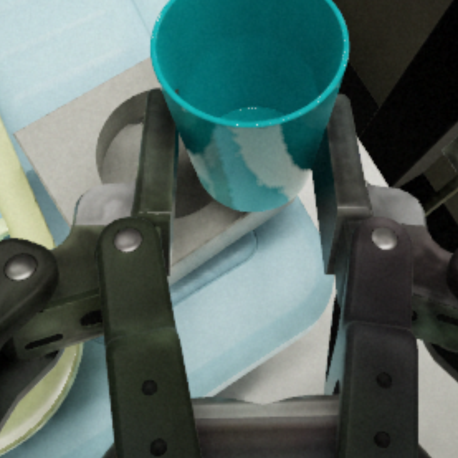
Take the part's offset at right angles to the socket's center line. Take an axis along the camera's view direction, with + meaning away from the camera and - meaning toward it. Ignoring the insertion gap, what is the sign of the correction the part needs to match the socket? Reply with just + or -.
+

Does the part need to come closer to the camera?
No.

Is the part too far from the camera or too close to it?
Too close to the camera, by 1 mm.

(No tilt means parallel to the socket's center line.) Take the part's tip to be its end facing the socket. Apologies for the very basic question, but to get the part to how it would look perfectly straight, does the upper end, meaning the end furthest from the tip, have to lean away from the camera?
No

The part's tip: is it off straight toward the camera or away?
Toward, by 9.5°.

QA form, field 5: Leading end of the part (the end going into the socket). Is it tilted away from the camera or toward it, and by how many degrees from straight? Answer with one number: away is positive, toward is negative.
-9.5°

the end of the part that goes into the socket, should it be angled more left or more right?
left

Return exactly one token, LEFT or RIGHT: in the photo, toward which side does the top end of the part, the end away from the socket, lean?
LEFT

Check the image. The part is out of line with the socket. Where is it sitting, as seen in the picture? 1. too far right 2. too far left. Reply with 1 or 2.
1
